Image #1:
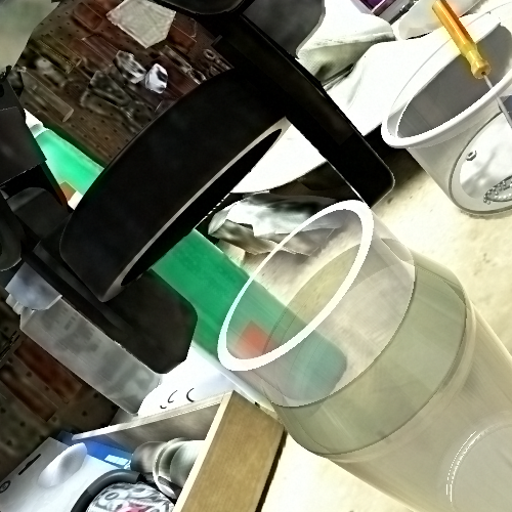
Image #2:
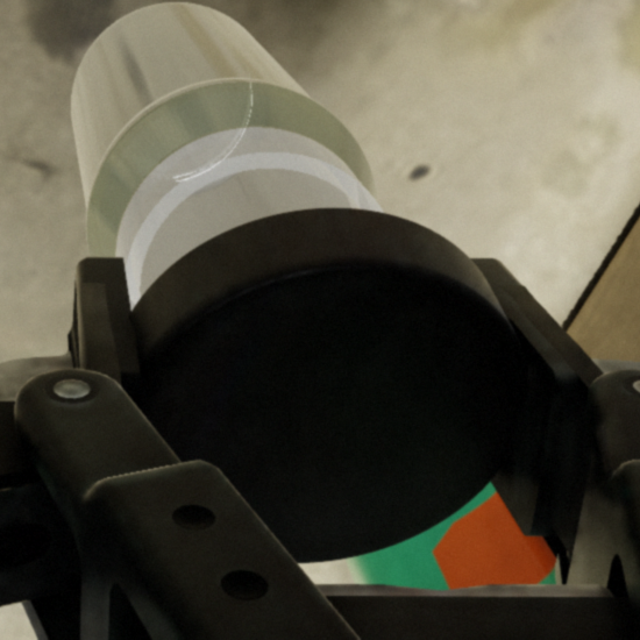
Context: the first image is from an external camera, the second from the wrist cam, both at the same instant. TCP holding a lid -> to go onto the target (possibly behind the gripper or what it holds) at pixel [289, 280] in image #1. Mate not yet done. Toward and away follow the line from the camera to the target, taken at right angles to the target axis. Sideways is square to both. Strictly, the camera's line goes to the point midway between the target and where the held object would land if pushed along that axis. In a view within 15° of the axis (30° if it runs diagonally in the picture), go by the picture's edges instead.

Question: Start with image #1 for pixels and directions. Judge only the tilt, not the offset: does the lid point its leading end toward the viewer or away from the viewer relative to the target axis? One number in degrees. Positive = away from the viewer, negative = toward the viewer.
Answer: -12

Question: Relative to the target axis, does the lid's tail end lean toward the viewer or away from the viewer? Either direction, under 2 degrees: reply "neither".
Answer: away
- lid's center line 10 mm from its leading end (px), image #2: [321, 422]
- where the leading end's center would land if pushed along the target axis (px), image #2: [271, 299]
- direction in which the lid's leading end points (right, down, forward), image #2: [-0.03, -0.56, 0.83]

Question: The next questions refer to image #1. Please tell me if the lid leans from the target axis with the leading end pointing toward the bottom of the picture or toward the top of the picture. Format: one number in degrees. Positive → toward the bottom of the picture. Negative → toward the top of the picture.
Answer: 5

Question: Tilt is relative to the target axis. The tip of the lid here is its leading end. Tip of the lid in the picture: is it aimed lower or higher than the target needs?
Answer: lower
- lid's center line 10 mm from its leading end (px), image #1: [165, 171]
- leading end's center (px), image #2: [305, 368]
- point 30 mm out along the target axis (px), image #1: [168, 174]
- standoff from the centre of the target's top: 20.9 mm
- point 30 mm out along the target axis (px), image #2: [311, 385]

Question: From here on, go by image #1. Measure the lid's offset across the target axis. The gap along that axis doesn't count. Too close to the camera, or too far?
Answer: Too far.
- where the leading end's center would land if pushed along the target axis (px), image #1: [283, 279]
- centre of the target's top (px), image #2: [261, 284]
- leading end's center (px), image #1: [202, 209]

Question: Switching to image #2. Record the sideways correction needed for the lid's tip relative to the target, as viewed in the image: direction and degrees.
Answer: Left, 6°

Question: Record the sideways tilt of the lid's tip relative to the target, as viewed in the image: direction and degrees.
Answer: Right, 6°
